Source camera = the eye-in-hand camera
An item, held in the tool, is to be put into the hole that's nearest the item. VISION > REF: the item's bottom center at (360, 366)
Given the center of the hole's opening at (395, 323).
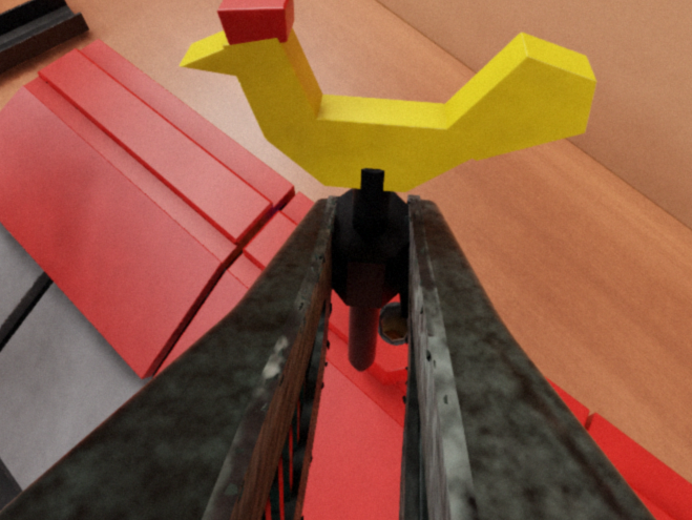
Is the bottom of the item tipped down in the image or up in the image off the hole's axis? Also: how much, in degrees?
9 degrees down
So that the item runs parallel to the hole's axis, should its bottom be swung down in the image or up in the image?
Up
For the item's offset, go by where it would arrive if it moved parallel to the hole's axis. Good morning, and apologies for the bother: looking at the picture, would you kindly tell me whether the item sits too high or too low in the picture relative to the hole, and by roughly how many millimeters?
Too low, by 15.8 mm
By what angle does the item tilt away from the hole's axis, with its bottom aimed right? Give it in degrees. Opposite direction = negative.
0
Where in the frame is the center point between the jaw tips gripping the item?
(369, 230)
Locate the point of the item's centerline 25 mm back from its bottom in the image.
(364, 310)
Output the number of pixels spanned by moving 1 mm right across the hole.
3.6
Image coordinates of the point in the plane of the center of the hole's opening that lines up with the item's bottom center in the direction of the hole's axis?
(359, 391)
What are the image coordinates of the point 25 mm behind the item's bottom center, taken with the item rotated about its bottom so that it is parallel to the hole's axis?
(362, 333)
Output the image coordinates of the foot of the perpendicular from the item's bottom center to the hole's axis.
(402, 290)
